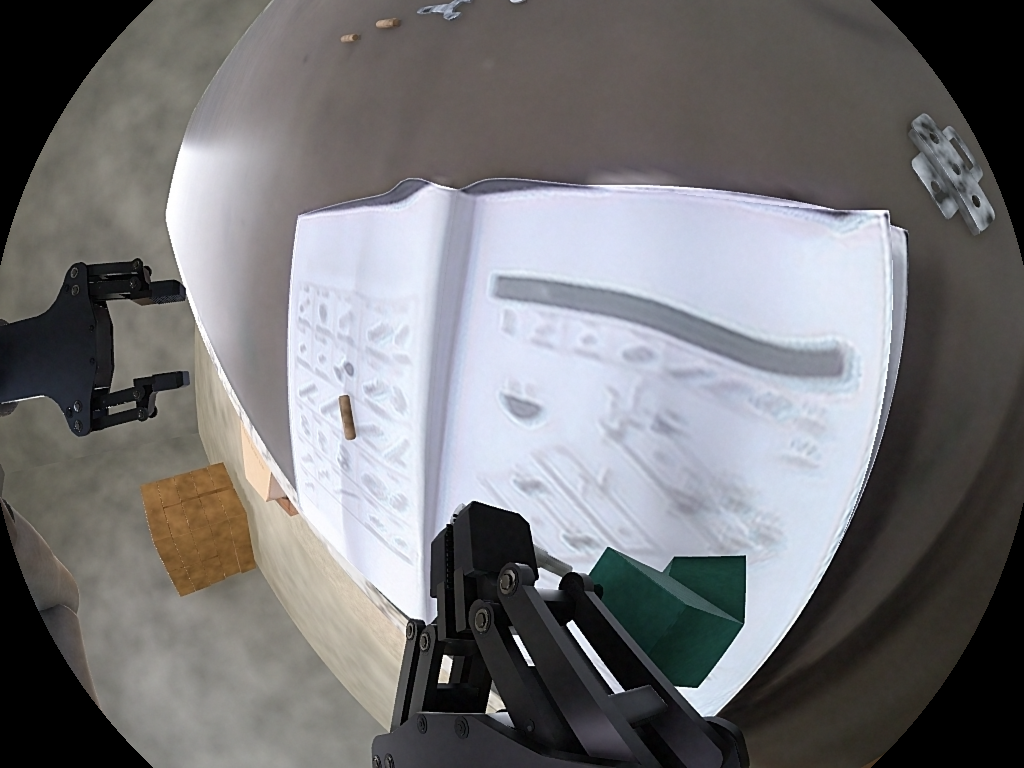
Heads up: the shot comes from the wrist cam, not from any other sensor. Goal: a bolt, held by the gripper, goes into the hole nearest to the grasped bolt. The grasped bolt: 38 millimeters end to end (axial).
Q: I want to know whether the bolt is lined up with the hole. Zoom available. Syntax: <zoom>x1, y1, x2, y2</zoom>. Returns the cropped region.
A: <zoom>510, 500, 630, 620</zoom>
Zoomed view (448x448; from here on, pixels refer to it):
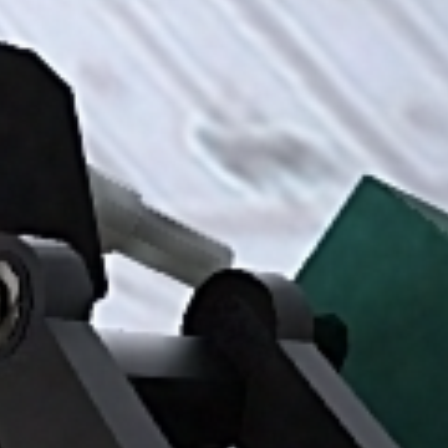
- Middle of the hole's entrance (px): [315, 355]
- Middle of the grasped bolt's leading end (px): [215, 268]
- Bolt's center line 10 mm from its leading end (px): [116, 220]
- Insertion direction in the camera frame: [0.81, 0.56, 0.20]
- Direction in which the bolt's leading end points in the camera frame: [0.81, 0.57, 0.18]
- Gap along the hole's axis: 12.2 mm
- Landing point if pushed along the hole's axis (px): [324, 315]
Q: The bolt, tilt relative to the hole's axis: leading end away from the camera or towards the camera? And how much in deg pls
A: 1° towards
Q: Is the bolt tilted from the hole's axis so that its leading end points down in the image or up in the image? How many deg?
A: 1° down
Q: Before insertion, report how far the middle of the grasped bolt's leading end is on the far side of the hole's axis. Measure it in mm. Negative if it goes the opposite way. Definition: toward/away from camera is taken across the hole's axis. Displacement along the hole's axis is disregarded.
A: +1.2
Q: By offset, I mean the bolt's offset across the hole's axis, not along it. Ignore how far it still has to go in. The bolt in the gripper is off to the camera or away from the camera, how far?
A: Away from the camera, 1.2 mm.
